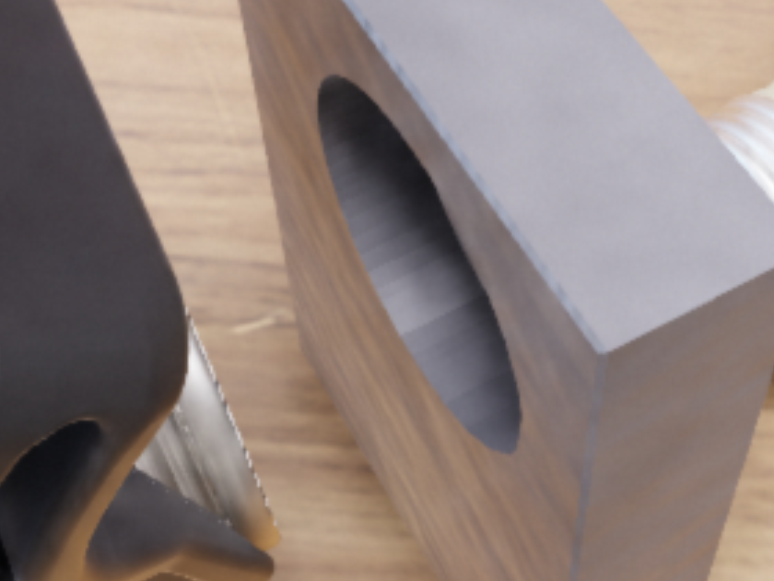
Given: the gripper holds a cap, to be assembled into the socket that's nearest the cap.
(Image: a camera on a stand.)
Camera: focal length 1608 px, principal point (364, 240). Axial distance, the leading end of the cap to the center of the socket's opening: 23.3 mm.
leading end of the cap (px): (212, 372)
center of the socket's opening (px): (413, 266)
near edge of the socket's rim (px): (465, 241)
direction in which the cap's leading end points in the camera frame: [0.92, -0.38, 0.11]
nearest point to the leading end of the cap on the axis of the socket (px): (216, 361)
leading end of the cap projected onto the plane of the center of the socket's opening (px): (401, 281)
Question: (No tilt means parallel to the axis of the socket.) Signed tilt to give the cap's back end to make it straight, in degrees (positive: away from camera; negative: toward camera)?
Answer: -6.2°
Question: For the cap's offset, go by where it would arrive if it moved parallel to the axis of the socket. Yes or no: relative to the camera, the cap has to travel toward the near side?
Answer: Yes
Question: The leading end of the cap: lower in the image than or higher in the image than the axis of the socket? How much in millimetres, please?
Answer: lower, 0.8 mm
